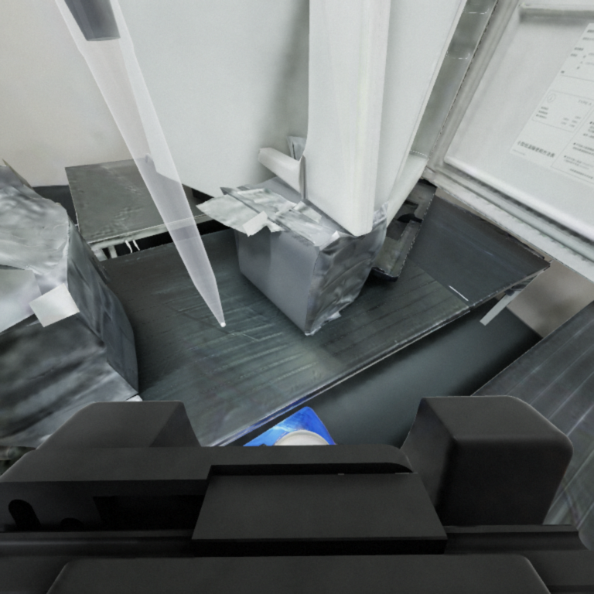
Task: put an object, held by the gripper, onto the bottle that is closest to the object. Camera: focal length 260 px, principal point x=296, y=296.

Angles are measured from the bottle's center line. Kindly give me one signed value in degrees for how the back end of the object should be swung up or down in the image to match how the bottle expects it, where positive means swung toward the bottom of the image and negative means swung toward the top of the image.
-19°
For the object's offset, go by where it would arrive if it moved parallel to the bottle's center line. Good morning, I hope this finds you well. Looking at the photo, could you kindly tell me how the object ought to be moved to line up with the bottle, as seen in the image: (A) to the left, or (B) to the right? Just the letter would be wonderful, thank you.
A
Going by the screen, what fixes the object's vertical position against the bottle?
Bring it higher
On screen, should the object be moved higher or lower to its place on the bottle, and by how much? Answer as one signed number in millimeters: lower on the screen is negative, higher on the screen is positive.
+10 mm
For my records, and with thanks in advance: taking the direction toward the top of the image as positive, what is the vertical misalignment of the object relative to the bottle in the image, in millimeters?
-10 mm
